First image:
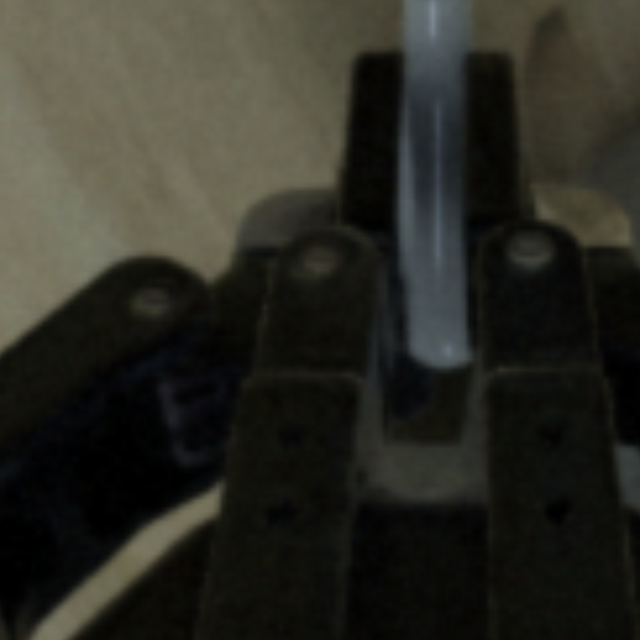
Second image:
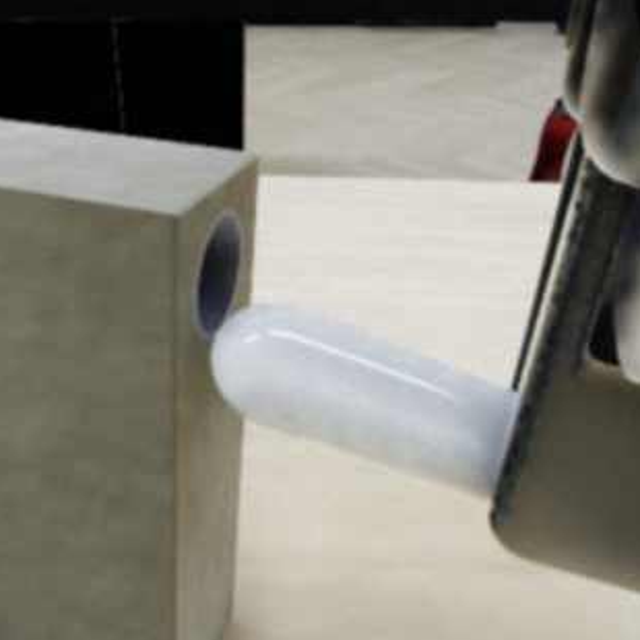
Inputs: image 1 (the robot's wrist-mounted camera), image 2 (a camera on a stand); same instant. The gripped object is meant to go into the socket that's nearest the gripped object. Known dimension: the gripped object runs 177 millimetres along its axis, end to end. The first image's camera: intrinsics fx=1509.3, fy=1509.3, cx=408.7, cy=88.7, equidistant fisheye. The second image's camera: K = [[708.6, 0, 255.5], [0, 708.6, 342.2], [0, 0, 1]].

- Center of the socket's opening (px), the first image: x=386, y=389
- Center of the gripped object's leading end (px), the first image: x=443, y=360
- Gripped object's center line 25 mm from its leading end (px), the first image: x=441, y=219
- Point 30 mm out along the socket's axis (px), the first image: x=359, y=236
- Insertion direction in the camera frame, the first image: [0.11, 0.82, 0.56]
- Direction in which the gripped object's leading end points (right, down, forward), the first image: [0.03, 0.89, 0.46]
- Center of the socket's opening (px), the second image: x=220, y=275
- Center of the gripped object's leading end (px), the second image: x=216, y=340
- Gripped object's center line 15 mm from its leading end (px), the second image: x=351, y=390
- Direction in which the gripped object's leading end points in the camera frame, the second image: [-0.92, -0.33, 0.22]
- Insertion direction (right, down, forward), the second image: [-0.95, -0.19, 0.24]
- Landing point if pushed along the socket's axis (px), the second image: x=191, y=335
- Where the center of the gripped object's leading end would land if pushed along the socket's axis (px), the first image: x=445, y=374
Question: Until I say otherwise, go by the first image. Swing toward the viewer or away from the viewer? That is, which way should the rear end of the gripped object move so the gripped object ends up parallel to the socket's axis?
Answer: Toward
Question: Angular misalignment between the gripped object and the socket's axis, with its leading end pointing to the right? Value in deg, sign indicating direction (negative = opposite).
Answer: -6
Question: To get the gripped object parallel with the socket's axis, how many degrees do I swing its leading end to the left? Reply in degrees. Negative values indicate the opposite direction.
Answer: -6
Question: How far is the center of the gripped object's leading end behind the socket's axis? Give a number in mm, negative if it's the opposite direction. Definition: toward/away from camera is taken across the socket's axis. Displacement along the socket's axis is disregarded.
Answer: 1.2
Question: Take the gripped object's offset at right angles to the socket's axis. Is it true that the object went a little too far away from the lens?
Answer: Yes
